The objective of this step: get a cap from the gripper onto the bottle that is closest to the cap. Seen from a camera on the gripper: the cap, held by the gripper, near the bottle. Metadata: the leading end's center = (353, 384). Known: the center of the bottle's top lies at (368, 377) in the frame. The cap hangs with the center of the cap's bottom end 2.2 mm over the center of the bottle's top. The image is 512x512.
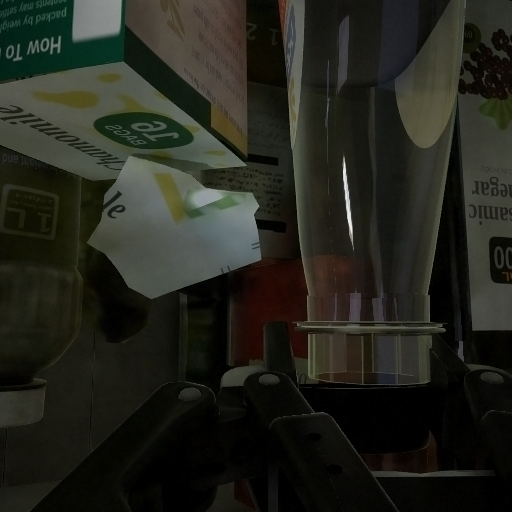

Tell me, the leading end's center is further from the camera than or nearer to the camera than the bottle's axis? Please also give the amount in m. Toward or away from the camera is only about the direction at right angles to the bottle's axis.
Unclear from this view: somewhere between 0.0090 m nearer and 0.0030 m further. A closer look or another angle would help.

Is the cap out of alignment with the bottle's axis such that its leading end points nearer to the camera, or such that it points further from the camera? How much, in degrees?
4 degrees further

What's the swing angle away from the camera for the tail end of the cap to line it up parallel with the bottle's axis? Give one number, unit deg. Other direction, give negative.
4

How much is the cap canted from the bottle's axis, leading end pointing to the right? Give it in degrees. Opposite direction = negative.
-2

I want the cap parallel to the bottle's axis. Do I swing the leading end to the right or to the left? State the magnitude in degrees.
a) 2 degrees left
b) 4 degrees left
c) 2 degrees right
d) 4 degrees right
c

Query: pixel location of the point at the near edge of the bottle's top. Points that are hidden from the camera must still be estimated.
(369, 384)

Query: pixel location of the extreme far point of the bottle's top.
(367, 372)

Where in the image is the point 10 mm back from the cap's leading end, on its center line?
(355, 421)

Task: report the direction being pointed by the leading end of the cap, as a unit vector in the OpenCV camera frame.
[-0.01, -0.98, 0.20]

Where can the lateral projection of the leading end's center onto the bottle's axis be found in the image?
(368, 385)

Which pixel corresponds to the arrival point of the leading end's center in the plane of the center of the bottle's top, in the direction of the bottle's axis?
(353, 377)
